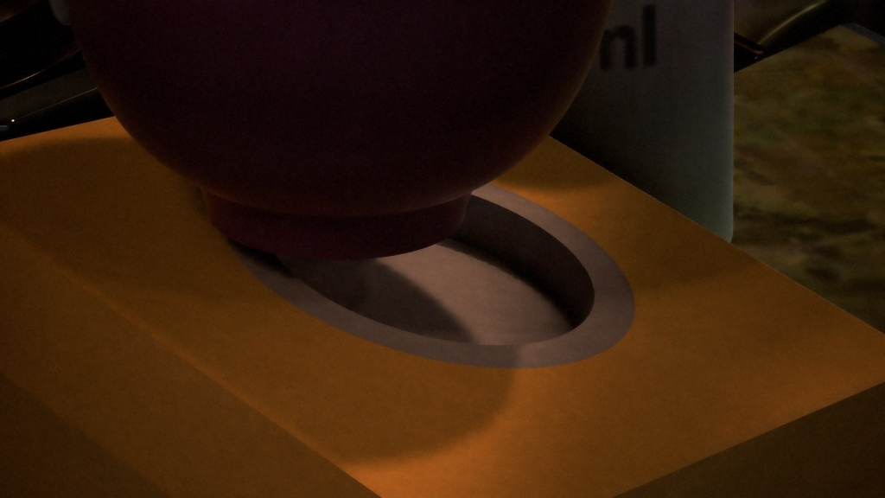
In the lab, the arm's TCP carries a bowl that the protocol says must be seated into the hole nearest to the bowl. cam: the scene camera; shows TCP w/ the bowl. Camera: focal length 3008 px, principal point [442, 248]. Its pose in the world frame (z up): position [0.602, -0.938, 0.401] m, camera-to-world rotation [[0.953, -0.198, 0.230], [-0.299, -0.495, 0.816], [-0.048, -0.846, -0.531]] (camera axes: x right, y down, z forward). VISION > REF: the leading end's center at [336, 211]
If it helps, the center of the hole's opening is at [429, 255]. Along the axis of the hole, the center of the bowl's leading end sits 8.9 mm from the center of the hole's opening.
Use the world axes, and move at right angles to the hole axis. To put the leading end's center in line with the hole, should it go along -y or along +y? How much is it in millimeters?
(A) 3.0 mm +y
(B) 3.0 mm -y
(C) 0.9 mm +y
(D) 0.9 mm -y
C
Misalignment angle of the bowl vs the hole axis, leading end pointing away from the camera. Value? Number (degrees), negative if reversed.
-4
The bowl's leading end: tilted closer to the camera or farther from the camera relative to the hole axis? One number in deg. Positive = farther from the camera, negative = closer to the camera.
-4
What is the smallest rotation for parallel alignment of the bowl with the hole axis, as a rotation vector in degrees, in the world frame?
[8, 10, -3]
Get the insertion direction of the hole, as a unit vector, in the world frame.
[-0.30, 0.00, -0.95]
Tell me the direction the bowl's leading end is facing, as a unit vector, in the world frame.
[-0.12, -0.15, -0.98]
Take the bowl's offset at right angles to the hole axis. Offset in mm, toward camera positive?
10.0 mm
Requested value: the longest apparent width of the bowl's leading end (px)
258 px
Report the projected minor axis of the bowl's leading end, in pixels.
93 px
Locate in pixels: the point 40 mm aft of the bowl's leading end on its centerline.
[338, 20]
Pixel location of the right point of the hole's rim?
[594, 300]
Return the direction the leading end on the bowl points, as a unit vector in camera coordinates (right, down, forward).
[-0.03, 0.93, 0.37]
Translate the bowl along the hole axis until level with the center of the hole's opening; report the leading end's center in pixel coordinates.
[325, 250]
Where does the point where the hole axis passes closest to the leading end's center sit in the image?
[440, 217]
